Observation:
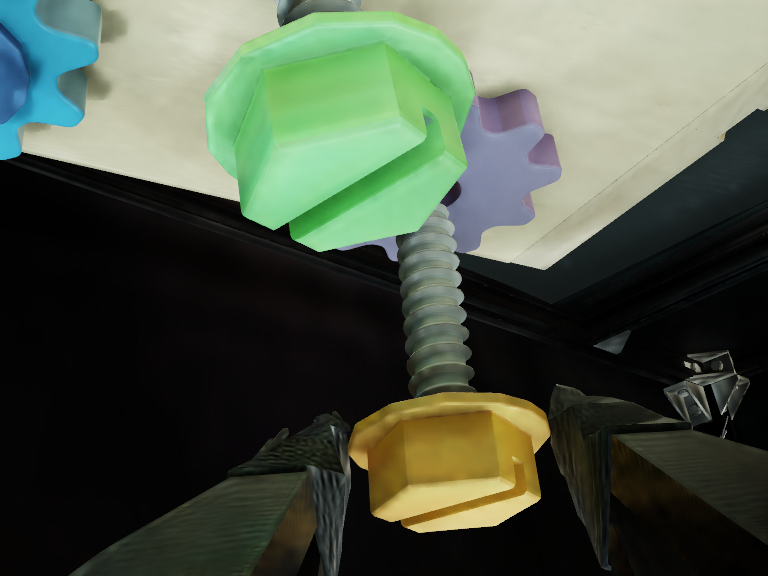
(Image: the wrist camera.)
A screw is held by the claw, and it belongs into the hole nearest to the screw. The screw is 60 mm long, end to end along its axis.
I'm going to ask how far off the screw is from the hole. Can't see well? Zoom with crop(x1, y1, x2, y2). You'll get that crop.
crop(280, 60, 570, 350)
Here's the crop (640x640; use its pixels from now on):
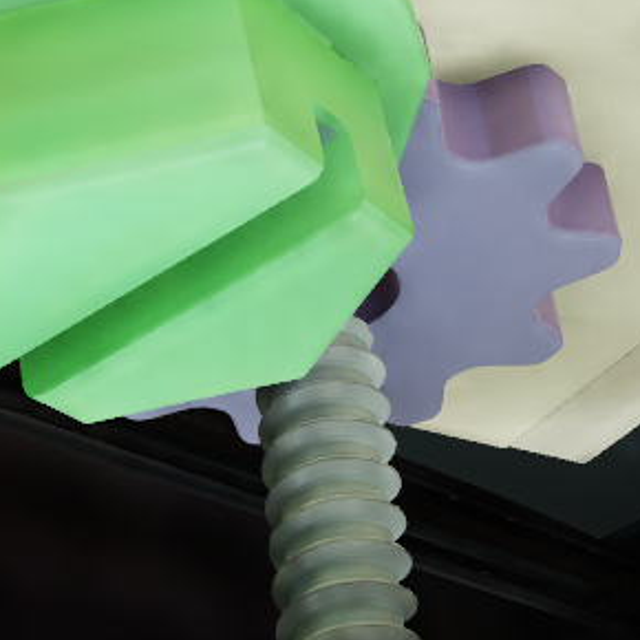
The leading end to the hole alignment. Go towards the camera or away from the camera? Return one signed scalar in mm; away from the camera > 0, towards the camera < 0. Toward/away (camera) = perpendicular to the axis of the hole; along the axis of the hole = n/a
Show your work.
Leading end at (312, 342), hole at (327, 297)
Gap along the axis ≈ 4.9 mm
Pushed straight in, it lands at (305, 298)
Its miss has a component of 1.9 px towards the camera
Scale that way ≈ 6.17 px/mm
Offset = 1.9 / 6.17 = 0.3 mm
Final answer: 0.3
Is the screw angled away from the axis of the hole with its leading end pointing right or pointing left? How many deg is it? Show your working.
Leading end at (312, 342)
20 mm back along its center line: (332, 528)
If it were straight, that would be at (340, 537)
The difference has a component of 6.5 px left
At about 11.79 px/mm, that's 6.5 / 11.79 = 0.6 mm
Its back end leans asin(0.6 / 20) = 2° that way, so its leading end points right
Final answer: right, 2°
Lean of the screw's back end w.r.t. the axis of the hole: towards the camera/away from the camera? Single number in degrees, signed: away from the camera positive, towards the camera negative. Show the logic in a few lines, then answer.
If it were straight, the screw would be seen about 57° from end-on
It's seen about 52° from end-on
Its back end leans 57 - 52 = 5° towards the camera, so its leading end points away from the camera
Final answer: -5
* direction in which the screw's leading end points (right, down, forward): [-0.06, -0.84, 0.54]
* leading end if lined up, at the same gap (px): (334, 341)
